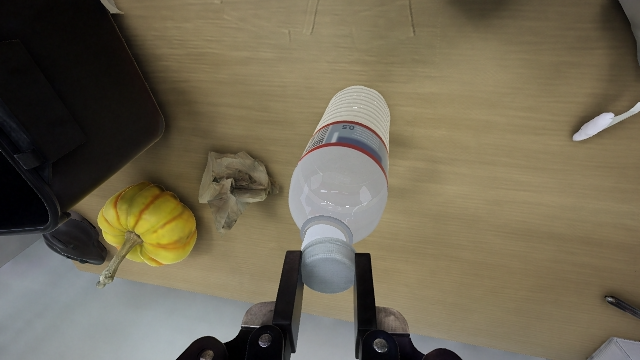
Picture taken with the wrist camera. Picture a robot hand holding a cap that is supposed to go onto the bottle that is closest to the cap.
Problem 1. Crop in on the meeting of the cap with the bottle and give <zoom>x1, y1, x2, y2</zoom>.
<zoom>280, 190, 400, 310</zoom>
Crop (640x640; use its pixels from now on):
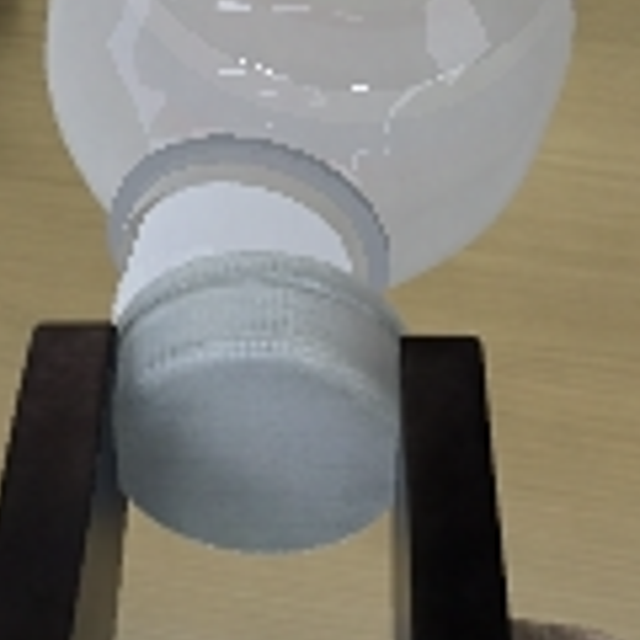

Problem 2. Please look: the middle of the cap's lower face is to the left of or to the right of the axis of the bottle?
right

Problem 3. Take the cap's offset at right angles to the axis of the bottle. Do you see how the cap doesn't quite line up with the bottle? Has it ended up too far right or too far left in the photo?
It's ended up too far right.

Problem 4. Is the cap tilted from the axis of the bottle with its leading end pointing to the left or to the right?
left

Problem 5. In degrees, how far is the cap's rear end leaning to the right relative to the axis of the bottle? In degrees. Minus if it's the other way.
+7

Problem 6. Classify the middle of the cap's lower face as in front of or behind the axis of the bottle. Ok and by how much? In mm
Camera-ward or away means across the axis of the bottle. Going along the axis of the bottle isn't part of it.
in front, 3.1 mm
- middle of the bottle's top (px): (224, 332)
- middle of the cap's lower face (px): (262, 361)
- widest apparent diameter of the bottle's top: 230 px
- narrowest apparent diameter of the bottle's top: 155 px
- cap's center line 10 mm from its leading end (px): (257, 448)
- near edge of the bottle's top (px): (243, 252)
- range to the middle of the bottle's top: 15.8 cm
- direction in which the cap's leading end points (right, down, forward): [0.07, -0.54, 0.84]
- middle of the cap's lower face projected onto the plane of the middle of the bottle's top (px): (271, 322)
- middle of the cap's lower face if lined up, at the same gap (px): (214, 371)
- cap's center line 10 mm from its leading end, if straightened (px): (242, 448)
